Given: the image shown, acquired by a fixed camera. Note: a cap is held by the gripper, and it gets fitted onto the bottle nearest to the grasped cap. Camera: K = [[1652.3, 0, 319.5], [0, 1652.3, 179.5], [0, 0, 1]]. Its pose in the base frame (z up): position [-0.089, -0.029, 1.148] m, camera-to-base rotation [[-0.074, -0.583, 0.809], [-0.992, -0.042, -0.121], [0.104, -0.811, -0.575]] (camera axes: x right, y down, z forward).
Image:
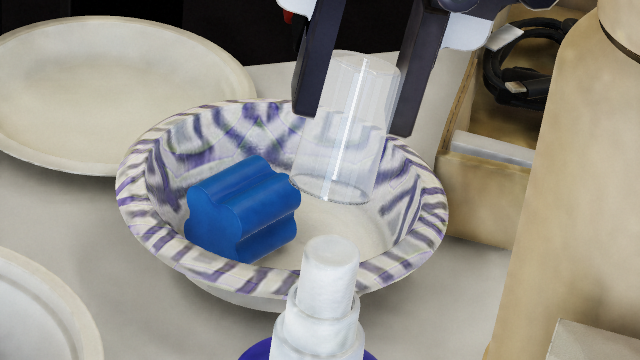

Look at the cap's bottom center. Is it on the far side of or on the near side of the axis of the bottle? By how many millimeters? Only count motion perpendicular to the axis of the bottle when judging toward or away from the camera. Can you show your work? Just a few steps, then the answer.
Bottom at [329, 189], bottle at [332, 250]
Gap along the axis ≈ 23.3 mm
Pushed straight on, it lands at [320, 256]
Its miss has a component of 7.9 px to the near side
Scale that way ≈ 2.17 px/mm
Offset = 7.9 / 2.17 = 3.6 mm
=> 3.6 mm to the near side

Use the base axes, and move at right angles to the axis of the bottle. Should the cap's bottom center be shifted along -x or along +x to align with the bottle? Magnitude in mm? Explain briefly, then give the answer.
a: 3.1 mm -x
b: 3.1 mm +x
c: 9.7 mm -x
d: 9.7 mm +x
Move right ≈ 3.1 mm, along [-0.16, -0.99, 0.00]
Move to the far side ≈ 3.6 mm, along [0.99, -0.16, 0.00]
x: 3.1 × -0.16 + 3.6 × 0.99 = 3.1 mm
=> b

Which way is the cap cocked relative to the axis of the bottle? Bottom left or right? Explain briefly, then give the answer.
Bottom at [329, 189]
30 mm back along its center line: [357, 85]
If it were straight, that would be at [341, 97]
The difference has a component of 14.2 px right
At about 3.77 px/mm, that's 14.2 / 3.77 = 3.8 mm
Its top leans asin(3.8 / 30) = 7° that way, so its bottom points left
=> left

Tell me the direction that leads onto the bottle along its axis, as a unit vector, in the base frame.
[0.00, 0.00, -1.00]

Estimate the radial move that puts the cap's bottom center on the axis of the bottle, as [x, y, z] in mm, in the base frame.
[3.1, -3.7, 0.0]

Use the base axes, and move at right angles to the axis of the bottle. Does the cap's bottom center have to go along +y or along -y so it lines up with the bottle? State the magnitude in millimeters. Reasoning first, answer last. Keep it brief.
Move right ≈ 3.1 mm, along [-0.16, -0.99, 0.00]
Move to the far side ≈ 3.6 mm, along [0.99, -0.16, 0.00]
y: 3.1 × -0.99 + 3.6 × -0.16 = -3.6 mm
=> 3.6 mm -y

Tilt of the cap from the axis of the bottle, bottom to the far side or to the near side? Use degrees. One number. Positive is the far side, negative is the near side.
-19
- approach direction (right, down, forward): [-0.10, 0.81, 0.58]
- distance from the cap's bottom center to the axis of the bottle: 4.8 mm
